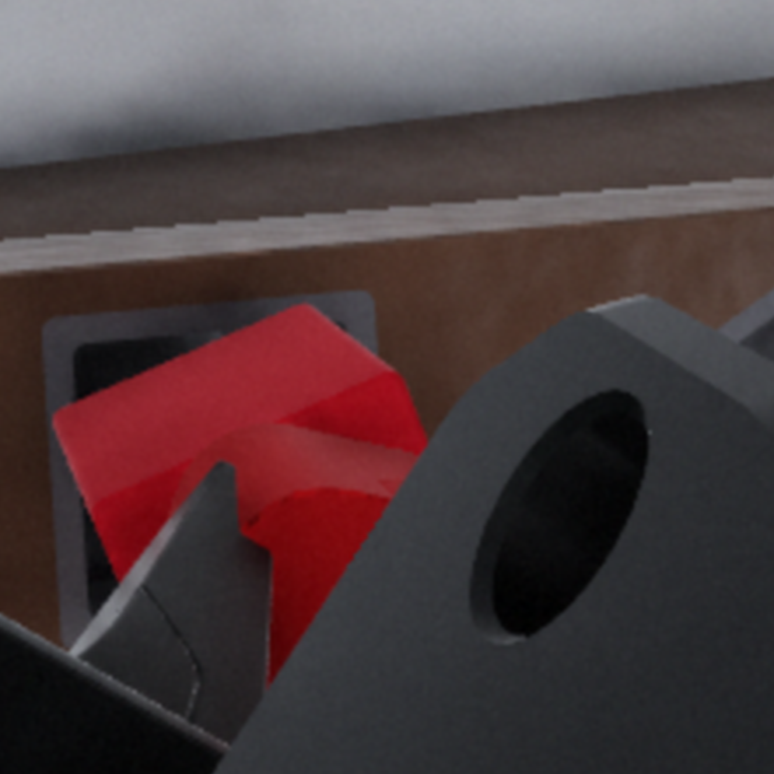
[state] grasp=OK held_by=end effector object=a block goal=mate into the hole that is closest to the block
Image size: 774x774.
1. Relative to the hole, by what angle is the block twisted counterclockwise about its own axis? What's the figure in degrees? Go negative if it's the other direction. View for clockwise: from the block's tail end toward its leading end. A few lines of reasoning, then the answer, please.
Across its leading end, its midline runs from [101, 542] to [360, 425]
Matched to the hole, that would run from [91, 498] to [369, 468]
So it's rolled about 19° counterclockwise
So: 19
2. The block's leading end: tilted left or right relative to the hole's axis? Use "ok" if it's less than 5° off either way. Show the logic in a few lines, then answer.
Leading end at [232, 483]
30 mm back along its center line: [292, 567]
If it were straight, that would be at [291, 566]
The difference has a component of 1.2 px right
At about 10.47 px/mm, that's 1.2 / 10.47 = 0.1 mm
Its tail end leans asin(0.1 / 30) = 0° that way
So: ok
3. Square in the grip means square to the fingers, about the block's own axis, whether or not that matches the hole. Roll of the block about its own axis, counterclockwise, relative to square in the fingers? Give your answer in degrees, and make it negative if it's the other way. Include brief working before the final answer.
Across its leading end, its midline runs from [101, 542] to [360, 425]
Square in the fingers, that would run from [155, 604] to [308, 363]
So it's rolled about 35° clockwise
So: -35
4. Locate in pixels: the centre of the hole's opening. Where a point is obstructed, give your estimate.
[219, 469]
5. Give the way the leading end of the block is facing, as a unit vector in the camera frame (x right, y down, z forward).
[-0.18, -0.07, 0.98]
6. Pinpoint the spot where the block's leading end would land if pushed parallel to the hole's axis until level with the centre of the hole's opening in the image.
[218, 464]
